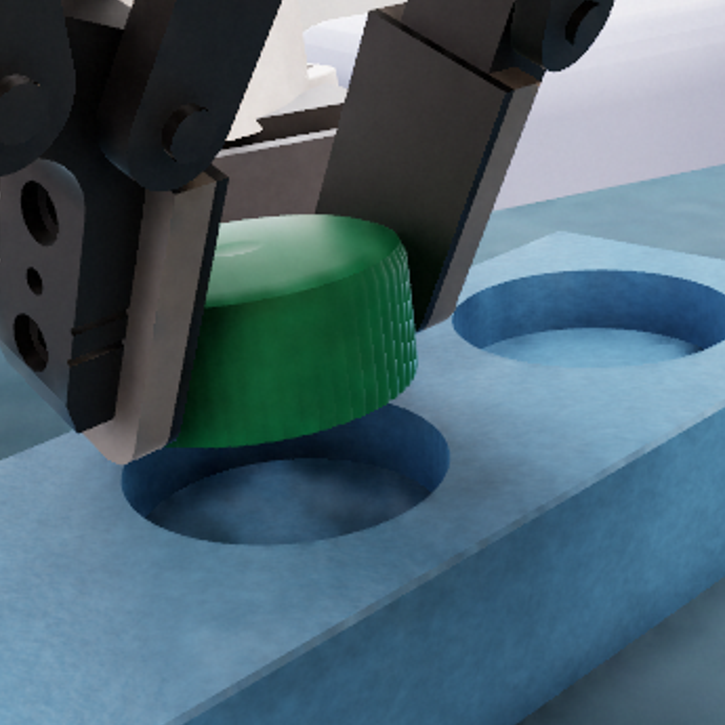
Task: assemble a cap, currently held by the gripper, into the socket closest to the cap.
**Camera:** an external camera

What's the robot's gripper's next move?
Swing the cap's upper end 2.4° right and 3.5° closer to the camera, pivoting on its lower end. Move the cap 3 mm right and 3 mm closer to the camera. Then guide it straight in.
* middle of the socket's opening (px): (282, 460)
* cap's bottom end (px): (253, 383)
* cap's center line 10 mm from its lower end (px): (243, 309)
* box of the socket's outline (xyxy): [121, 393, 449, 545]
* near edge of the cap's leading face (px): (258, 444)
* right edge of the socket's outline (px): (447, 444)
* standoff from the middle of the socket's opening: 10 mm
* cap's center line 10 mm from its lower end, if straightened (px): (246, 310)
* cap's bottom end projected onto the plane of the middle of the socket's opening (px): (260, 451)
